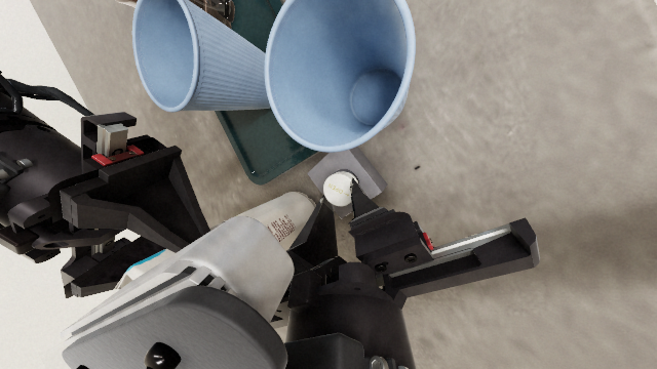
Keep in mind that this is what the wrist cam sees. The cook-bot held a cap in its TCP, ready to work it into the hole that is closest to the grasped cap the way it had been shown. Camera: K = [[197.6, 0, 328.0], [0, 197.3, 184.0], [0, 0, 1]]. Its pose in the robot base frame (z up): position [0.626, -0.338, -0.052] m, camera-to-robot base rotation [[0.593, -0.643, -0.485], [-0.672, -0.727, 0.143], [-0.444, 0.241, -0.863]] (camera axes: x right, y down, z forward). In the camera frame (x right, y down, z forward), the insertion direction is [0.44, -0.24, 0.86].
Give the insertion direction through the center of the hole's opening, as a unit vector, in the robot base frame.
[0.00, 0.00, -1.00]
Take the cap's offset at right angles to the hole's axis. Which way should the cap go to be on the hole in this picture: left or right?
left
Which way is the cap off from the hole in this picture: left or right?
right
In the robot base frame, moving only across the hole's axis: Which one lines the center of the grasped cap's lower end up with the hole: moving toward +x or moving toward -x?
-x
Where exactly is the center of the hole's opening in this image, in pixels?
(344, 184)
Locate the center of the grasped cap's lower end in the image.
(343, 187)
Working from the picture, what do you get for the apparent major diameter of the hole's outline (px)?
32 px
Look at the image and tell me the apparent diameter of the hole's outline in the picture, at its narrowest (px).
28 px
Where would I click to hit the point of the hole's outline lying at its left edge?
(330, 182)
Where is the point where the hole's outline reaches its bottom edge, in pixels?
(343, 199)
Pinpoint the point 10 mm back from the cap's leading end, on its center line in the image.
(340, 189)
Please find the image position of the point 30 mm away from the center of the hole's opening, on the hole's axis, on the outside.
(331, 192)
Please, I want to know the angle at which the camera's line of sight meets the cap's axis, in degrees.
21 degrees
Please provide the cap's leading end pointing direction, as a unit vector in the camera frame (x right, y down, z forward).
[0.35, -0.20, 0.91]
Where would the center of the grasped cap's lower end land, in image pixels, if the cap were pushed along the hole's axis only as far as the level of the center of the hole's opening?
(347, 184)
